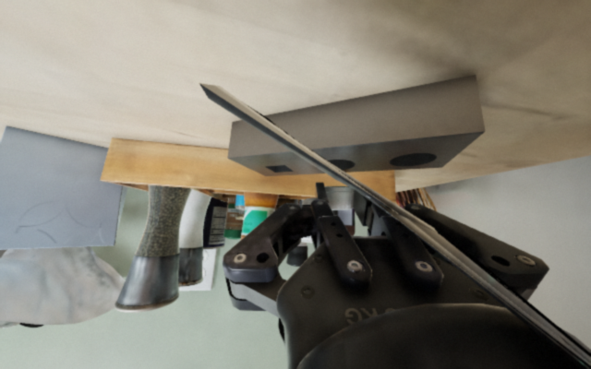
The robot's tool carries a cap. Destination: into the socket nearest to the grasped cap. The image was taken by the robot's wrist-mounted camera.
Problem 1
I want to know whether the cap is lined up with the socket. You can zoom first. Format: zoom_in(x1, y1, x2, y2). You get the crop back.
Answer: zoom_in(290, 130, 390, 230)
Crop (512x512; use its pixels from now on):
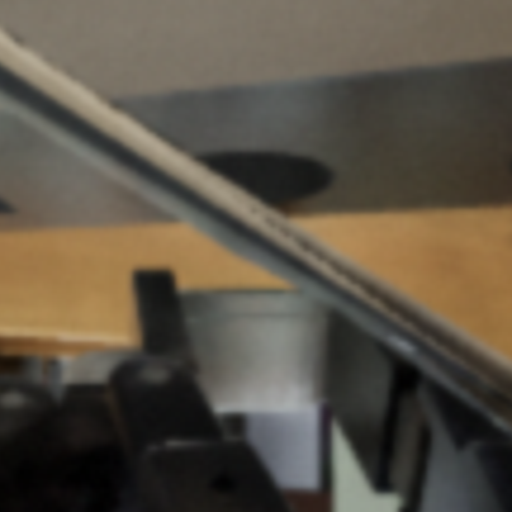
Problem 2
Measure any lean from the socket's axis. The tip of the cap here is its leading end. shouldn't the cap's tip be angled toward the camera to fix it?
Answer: no
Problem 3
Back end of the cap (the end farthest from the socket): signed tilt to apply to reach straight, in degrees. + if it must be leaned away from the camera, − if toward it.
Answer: -13°
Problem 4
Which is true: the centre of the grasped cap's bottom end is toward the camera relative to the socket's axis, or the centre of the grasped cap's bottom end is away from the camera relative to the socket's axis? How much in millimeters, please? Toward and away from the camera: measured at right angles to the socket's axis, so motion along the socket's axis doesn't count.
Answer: Hard to tell from this view: probably between 3.0 mm toward and 9.0 mm away. I'd look again from closer, or from another side.
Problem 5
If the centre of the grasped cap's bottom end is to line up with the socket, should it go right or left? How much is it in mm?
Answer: Left, 0.2 mm
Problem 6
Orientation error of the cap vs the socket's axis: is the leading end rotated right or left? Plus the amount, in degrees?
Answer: 0 degrees
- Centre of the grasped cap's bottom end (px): (242, 291)
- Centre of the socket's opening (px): (241, 181)
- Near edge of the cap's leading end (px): (242, 294)
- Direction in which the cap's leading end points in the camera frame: [0.01, -1.00, -0.03]
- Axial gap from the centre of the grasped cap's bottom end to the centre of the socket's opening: 18.6 mm
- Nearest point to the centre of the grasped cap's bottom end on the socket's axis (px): (240, 285)
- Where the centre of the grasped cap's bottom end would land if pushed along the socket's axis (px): (243, 189)
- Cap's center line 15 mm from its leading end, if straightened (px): (241, 376)
